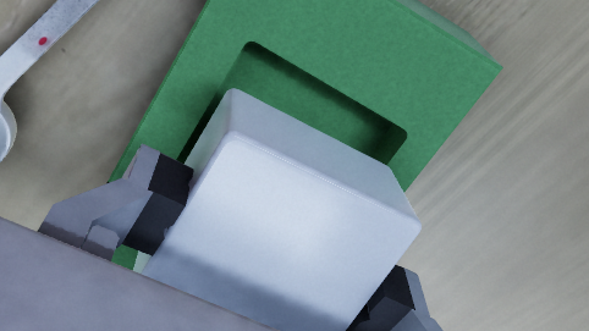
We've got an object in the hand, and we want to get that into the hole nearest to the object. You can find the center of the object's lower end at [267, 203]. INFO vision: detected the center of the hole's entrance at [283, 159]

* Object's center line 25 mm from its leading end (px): [272, 256]
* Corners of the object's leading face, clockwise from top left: [230, 84], [394, 168], [298, 302], [140, 237]
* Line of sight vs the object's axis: 32.3°
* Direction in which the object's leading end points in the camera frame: [-0.10, -0.35, 0.93]
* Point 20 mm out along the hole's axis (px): [278, 192]
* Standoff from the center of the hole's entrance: 0.012 m
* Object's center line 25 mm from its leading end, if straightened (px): [258, 256]
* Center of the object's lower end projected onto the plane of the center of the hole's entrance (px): [270, 182]
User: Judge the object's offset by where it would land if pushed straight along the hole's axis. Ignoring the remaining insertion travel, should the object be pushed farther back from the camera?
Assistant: No.
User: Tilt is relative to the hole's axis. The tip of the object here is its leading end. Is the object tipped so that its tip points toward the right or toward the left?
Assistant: Its tip points toward the left.
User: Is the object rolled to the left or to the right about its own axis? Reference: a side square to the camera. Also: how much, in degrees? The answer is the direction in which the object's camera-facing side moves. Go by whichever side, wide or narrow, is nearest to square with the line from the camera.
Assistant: Right, 34.8°
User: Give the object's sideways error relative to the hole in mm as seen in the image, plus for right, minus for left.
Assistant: -3 mm
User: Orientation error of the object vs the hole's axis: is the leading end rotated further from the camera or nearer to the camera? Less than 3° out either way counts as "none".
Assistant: none
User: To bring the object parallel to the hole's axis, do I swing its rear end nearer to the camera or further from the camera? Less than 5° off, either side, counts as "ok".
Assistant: ok
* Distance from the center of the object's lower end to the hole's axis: 0.009 m
